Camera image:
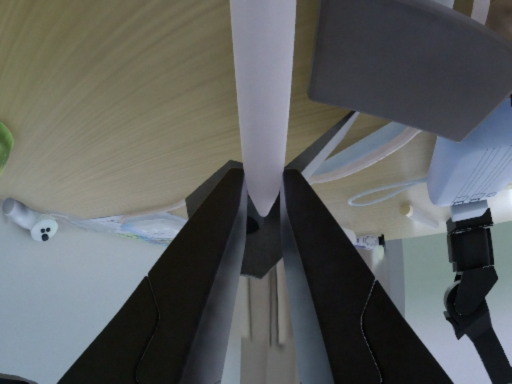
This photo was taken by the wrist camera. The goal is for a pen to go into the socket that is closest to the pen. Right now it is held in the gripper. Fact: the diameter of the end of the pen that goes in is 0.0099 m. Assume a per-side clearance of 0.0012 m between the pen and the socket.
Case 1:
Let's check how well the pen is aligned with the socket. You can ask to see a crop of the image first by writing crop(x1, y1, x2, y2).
crop(220, 120, 340, 240)
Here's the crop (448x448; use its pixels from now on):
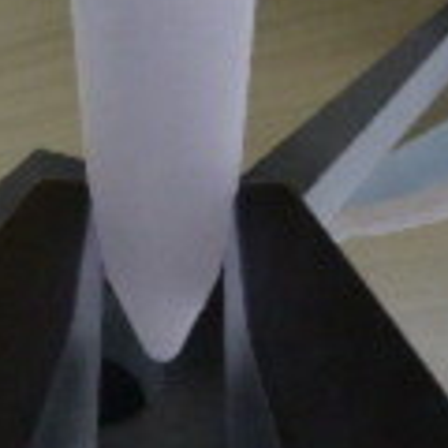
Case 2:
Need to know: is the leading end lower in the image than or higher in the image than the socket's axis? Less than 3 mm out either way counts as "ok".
ok
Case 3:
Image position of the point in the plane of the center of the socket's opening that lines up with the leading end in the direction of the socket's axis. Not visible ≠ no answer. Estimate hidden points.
[160, 352]
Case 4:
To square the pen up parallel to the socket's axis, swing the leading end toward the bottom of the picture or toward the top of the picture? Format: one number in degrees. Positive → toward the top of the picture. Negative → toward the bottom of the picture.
16
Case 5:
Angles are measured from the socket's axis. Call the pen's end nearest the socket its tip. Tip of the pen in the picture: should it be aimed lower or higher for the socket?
higher
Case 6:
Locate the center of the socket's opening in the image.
[93, 356]
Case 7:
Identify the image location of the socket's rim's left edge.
[20, 355]
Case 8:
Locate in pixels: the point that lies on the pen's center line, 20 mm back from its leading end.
[163, 190]
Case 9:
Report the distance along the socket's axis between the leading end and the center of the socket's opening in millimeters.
Can't tell exactly from nearly end-on: about 0 to 11 mm. A side view would help.
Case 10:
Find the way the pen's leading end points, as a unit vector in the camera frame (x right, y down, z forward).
[0.02, 0.58, 0.81]
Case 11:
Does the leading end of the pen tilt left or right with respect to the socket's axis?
right
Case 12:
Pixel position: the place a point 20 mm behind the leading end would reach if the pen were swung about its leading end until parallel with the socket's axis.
[186, 264]
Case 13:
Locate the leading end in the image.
[162, 345]
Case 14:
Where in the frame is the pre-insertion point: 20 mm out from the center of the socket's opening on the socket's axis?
[96, 281]
